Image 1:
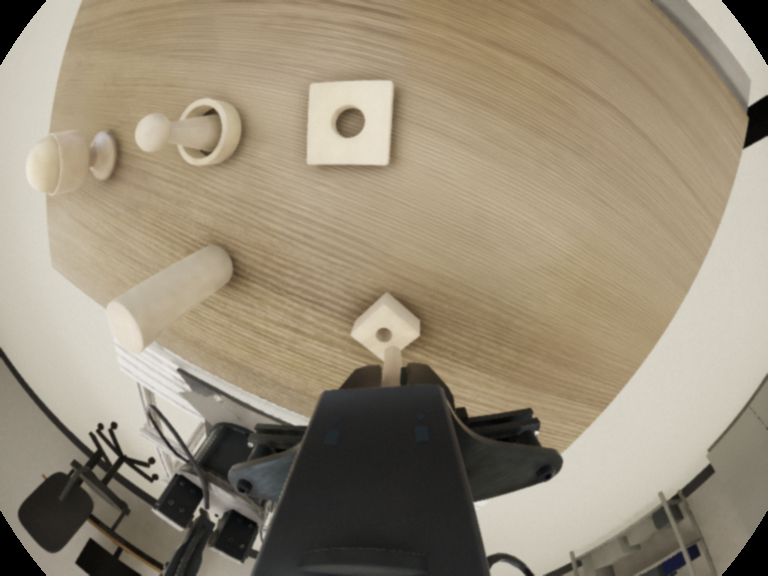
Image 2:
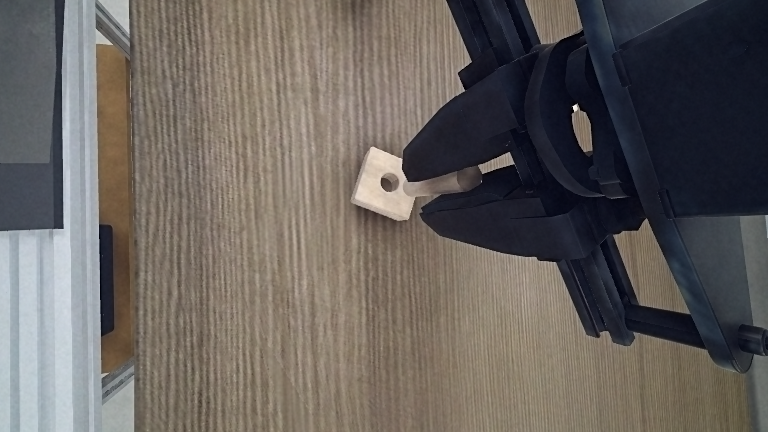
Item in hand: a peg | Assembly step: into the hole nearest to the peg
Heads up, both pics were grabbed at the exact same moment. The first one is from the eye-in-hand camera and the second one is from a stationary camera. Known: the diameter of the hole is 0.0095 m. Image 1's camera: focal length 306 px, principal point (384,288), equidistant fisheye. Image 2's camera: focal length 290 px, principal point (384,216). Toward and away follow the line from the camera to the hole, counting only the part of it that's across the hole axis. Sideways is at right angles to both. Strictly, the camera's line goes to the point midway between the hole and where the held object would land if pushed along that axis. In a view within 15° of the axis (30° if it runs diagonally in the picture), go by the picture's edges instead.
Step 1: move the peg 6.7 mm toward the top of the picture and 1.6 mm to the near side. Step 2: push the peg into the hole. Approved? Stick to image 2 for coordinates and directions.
Not yet. Swing the peg's tail end 5.2 degrees toward the top of the picture, pivoting on its leading end. Then make that move, and push it straight in.
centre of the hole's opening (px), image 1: (383,335)
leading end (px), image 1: (392,352)
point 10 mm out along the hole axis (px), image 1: (382,345)
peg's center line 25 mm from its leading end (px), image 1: (393,383)
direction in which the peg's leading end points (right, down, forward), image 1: [0.01, -0.40, 0.92]
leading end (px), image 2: (411,187)
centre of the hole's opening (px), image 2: (390,182)
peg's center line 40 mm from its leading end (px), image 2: (458,178)
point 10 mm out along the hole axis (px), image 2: (395,178)
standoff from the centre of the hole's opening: 19.2 mm
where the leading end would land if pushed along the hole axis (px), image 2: (398,192)
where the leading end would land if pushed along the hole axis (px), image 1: (395,332)
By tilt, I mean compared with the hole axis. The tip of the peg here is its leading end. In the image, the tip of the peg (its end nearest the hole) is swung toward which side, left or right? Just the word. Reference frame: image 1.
left
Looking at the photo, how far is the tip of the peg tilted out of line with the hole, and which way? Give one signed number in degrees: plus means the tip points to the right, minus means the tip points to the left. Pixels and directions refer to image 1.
-5.1°
